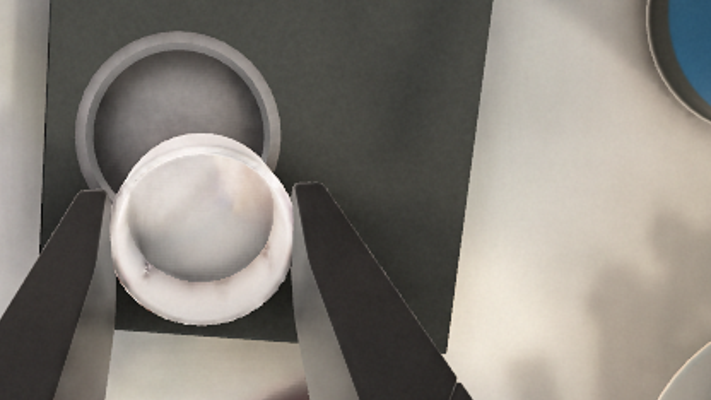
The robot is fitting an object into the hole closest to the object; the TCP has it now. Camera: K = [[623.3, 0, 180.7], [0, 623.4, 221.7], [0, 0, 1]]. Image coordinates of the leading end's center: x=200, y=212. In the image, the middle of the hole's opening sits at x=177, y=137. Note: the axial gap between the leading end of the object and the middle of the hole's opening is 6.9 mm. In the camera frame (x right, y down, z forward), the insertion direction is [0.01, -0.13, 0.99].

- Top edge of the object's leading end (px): x=200, y=132
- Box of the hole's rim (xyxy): [85, 42, 270, 229]
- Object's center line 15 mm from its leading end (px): x=201, y=241
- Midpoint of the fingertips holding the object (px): x=192, y=205
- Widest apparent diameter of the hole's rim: 187 px
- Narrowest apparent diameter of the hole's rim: 183 px
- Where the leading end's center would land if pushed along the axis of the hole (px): x=199, y=207
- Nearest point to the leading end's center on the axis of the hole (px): x=176, y=137
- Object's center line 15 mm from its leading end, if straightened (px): x=202, y=223
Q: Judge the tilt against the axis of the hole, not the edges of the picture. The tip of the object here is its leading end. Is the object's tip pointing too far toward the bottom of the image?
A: No
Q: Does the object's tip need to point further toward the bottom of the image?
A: Yes
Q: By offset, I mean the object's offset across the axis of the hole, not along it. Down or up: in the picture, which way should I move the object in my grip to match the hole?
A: up
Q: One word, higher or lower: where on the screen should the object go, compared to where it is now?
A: higher
